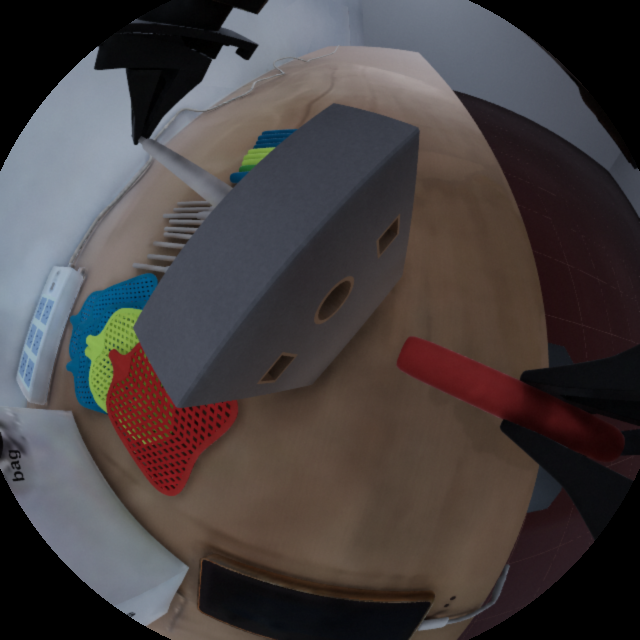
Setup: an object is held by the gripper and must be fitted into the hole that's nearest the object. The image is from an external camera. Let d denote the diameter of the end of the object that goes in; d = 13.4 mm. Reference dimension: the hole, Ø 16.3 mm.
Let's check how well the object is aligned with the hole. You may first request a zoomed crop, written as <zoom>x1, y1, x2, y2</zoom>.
<zoom>230, 200, 550, 520</zoom>
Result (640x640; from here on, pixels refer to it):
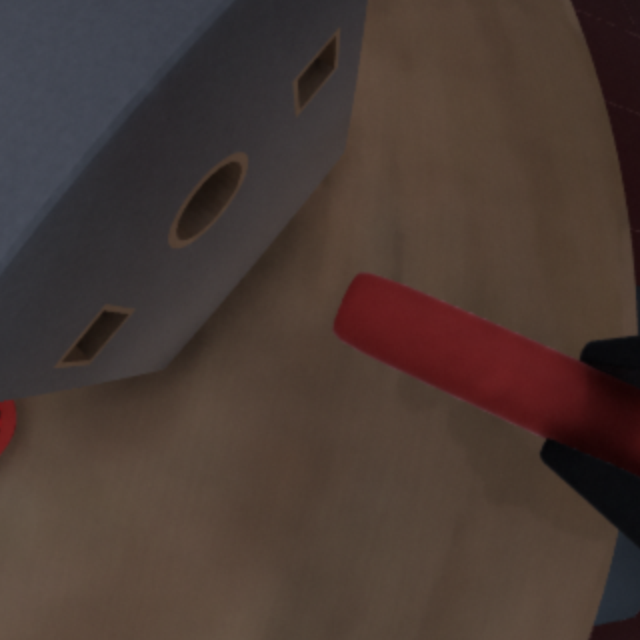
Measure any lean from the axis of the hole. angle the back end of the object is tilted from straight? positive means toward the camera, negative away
+10°
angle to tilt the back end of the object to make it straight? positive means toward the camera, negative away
-10°
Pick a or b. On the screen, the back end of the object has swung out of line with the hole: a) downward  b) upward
b
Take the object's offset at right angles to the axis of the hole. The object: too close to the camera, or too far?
Too far
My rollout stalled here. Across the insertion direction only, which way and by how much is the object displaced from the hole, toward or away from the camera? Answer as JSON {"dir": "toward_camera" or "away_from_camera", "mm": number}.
{"dir": "away_from_camera", "mm": 6.0}
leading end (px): (345, 302)
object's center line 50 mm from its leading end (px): (600, 417)
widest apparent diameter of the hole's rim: 98 px
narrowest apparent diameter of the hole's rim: 31 px
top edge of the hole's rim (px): (240, 163)
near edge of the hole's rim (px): (196, 191)
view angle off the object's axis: 82°
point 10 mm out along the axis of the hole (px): (256, 238)
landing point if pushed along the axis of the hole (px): (222, 203)
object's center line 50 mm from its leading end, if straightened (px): (542, 473)
